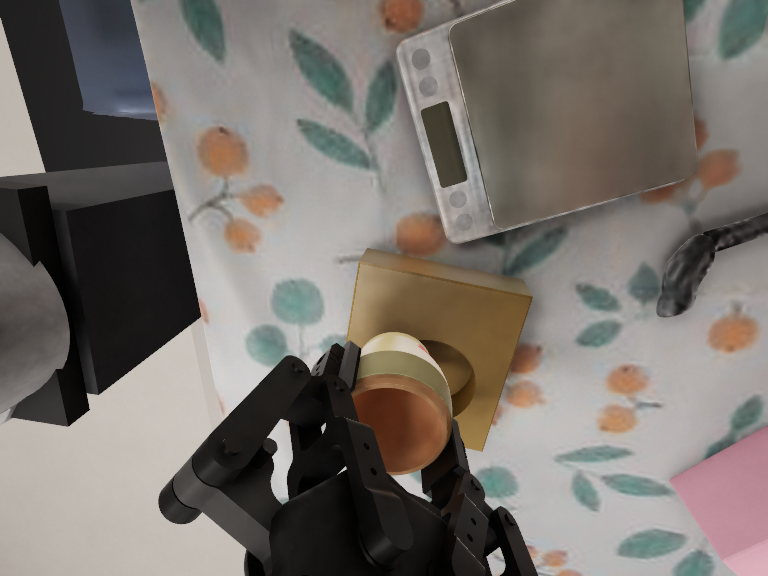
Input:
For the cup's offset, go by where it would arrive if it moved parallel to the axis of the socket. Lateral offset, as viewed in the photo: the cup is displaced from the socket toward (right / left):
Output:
Left
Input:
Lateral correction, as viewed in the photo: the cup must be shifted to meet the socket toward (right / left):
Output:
Right
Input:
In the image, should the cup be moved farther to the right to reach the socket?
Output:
Yes
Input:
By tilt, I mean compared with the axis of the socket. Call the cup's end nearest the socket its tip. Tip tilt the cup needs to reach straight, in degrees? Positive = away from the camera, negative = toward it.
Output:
+2°
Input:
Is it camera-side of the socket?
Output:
Yes.
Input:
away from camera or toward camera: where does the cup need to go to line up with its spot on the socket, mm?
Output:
away from camera, 13.5 mm
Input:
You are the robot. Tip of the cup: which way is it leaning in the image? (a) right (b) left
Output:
b
